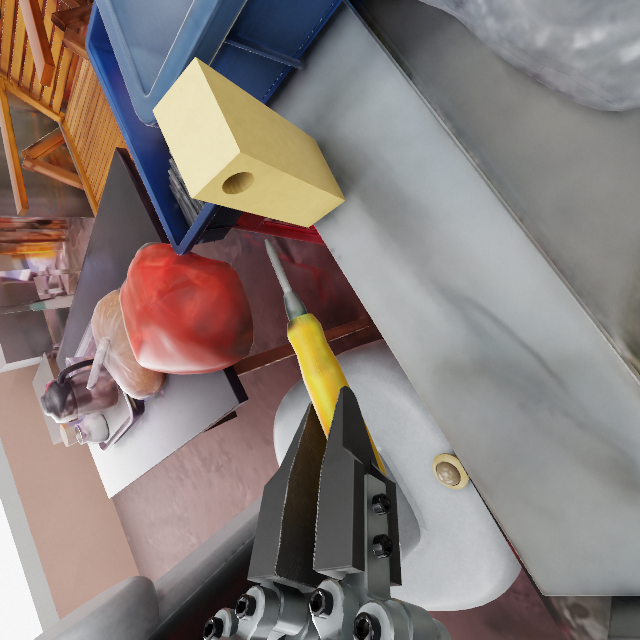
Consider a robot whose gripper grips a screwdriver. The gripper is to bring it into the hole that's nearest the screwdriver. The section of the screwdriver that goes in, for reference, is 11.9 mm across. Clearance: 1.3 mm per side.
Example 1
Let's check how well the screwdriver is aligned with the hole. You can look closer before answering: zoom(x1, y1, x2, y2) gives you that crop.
zoom(160, 110, 380, 330)
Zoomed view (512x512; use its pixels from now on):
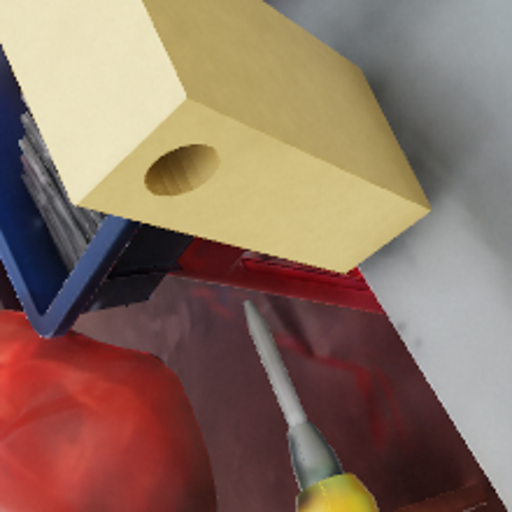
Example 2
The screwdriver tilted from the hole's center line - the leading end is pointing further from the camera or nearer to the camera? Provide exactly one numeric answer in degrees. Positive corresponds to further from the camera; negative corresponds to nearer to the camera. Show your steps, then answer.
Leading end at [247, 302]
30 mm back along its center line: [308, 447]
If it were straight, that would be at [316, 448]
The difference has a component of 3.3 px nearer to the camera
At about 1.19 px/mm, that's 3.3 / 1.19 = 2.8 mm
Its back end leans asin(2.8 / 30) = 5° that way, so its leading end points further from the camera
Answer: 5
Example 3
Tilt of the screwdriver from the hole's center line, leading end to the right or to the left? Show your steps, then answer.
Leading end at [247, 302]
30 mm back along its center line: [308, 447]
If it were straight, that would be at [316, 448]
The difference has a component of 6.8 px to the left
At about 5.67 px/mm, that's 6.8 / 5.67 = 1.2 mm
Its back end leans asin(1.2 / 30) = 2° that way, so its leading end points to the right
Answer: Right
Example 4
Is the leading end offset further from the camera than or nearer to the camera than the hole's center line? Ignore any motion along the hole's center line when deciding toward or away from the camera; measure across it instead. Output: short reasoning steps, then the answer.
Leading end at [247, 302], hole at [182, 171]
Gap along the axis ≈ 26.4 mm
Pushed straight in, it lands at [190, 180]
Its miss has a component of 12.0 px further from the camera
Scale that way ≈ 3.0 px/mm
Offset = 12.0 / 3.0 = 4.0 mm
Answer: Further
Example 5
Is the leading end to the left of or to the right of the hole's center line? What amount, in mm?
Right, 0.6 mm
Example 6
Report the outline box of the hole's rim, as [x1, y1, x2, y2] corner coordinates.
[144, 144, 219, 196]
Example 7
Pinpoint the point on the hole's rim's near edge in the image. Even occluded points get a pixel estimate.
[172, 149]
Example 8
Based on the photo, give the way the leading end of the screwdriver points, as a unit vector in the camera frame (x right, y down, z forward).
[-0.38, -0.89, 0.23]
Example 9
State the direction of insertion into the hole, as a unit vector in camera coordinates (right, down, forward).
[-0.43, -0.89, 0.14]
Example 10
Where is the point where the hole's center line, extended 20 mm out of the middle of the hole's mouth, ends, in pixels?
[226, 265]
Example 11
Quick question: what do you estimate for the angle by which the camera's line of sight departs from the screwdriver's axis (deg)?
62°
